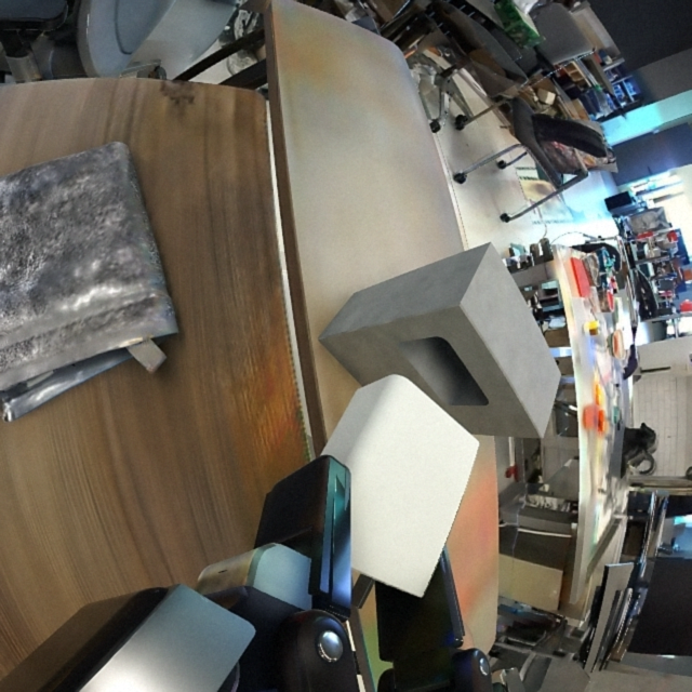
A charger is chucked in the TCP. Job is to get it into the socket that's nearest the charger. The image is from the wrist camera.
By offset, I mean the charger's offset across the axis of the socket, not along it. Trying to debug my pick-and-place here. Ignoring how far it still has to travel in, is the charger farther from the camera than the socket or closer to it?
Closer

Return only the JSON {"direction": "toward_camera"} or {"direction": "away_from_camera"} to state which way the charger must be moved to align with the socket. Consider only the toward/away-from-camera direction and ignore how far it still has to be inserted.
{"direction": "away_from_camera"}

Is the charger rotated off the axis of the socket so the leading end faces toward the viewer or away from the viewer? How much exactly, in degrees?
4° away

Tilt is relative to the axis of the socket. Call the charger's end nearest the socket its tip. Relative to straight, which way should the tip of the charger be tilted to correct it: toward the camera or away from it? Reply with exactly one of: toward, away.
toward

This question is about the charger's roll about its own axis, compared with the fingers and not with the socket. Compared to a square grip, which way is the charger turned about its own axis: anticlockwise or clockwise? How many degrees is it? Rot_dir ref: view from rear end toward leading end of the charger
10° anticlockwise

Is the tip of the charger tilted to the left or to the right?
The tip is tilted to the left.

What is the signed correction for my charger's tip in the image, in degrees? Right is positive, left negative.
6°

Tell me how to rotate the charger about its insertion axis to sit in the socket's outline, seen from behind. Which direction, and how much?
Clockwise, 11 degrees

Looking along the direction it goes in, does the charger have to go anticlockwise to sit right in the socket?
No

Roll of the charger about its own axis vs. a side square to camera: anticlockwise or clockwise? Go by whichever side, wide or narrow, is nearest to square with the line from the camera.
clockwise
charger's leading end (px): [419, 417]
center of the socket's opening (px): [444, 374]
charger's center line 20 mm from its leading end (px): [394, 476]
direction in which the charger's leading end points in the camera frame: [0.44, -0.72, 0.54]
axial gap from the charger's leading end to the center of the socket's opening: 30.3 mm
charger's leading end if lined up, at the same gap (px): [409, 439]
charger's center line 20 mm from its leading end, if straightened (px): [386, 474]
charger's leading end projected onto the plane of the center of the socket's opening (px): [457, 345]
